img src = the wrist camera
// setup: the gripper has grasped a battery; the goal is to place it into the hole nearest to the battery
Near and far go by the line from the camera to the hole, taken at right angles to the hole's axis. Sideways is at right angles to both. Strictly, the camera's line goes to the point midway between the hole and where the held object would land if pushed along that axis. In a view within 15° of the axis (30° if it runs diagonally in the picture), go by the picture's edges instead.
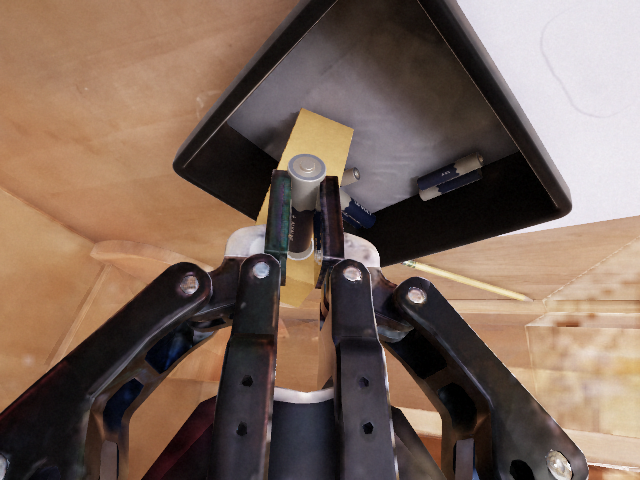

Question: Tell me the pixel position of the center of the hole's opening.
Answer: (296,243)

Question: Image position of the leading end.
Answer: (296,240)

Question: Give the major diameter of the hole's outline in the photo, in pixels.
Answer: 34

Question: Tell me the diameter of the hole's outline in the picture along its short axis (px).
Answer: 29

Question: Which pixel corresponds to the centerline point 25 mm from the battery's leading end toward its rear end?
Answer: (301,208)

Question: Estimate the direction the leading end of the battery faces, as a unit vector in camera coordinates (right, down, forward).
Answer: [-0.14, 0.54, 0.83]

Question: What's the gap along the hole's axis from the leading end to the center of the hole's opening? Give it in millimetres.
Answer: 2.4 mm

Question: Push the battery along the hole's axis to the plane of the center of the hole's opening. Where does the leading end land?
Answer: (295,243)

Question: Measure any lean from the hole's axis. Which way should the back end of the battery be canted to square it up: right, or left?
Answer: It should be canted right.

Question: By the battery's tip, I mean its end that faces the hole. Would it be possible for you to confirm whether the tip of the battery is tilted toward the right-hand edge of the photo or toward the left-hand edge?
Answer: It is tilted toward the right-hand edge.
